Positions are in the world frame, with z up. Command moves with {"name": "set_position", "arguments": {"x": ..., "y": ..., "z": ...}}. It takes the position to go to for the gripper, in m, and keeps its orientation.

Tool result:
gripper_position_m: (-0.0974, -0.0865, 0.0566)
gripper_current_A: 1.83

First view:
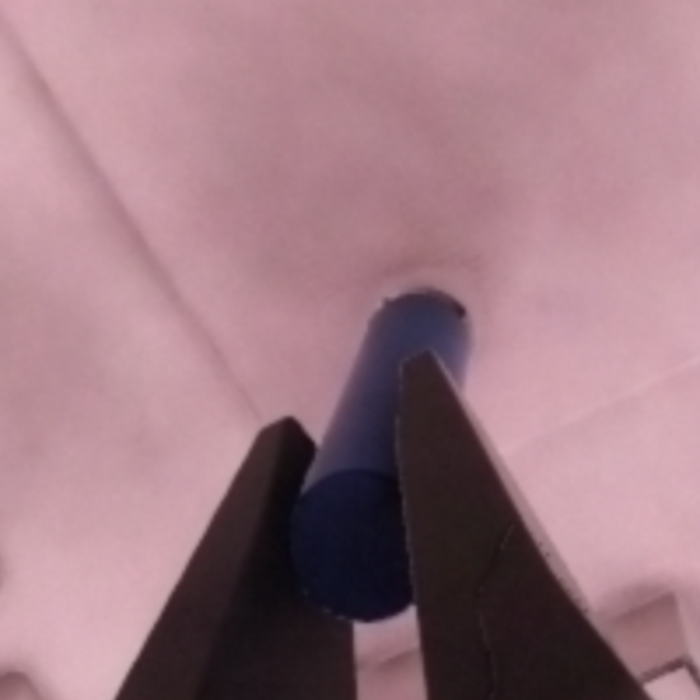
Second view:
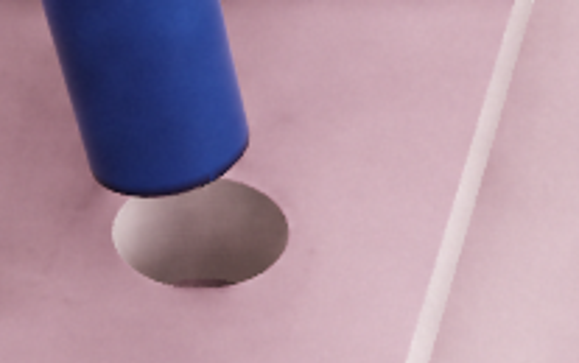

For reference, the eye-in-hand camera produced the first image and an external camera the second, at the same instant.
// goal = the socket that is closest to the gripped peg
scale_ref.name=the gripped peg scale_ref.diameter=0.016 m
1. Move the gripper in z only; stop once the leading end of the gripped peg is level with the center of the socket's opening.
{"name": "set_position", "arguments": {"x": -0.0974, "y": -0.0865, "z": 0.0489}}
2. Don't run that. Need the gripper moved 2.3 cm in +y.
{"name": "set_position", "arguments": {"x": -0.0974, "y": -0.0635, "z": 0.0566}}
